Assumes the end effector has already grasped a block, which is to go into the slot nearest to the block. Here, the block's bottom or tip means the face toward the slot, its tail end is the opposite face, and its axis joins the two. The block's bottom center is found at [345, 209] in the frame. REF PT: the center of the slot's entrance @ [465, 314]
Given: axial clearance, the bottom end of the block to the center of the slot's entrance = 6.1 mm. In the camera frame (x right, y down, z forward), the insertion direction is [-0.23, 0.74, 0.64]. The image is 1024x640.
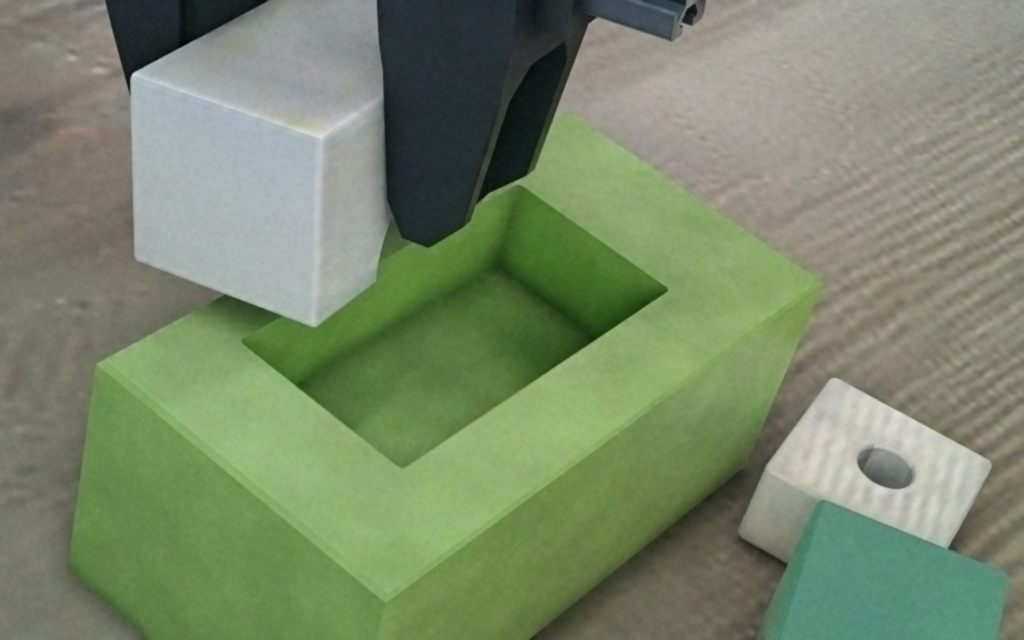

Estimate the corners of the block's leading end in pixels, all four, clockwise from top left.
[131, 262], [370, 108], [535, 162], [314, 331]

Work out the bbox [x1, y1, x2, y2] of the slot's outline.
[238, 183, 670, 469]

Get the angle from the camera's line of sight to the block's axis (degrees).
61

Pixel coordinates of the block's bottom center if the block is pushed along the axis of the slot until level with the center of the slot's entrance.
[338, 241]

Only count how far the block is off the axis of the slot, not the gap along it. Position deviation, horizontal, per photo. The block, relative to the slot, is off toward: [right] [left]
Left

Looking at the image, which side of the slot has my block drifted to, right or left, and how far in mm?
Left, 20.8 mm

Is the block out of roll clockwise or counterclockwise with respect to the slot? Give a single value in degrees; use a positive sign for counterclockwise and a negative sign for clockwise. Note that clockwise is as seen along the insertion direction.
9

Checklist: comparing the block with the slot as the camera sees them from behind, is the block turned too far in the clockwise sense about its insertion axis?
No

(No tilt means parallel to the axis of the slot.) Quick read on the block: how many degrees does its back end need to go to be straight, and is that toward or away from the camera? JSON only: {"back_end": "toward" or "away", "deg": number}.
{"back_end": "toward", "deg": 8}

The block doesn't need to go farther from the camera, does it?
No, it doesn't.

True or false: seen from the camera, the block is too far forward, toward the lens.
False

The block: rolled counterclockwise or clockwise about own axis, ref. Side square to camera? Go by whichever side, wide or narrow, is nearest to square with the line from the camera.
Clockwise

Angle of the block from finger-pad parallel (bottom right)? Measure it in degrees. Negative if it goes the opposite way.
2
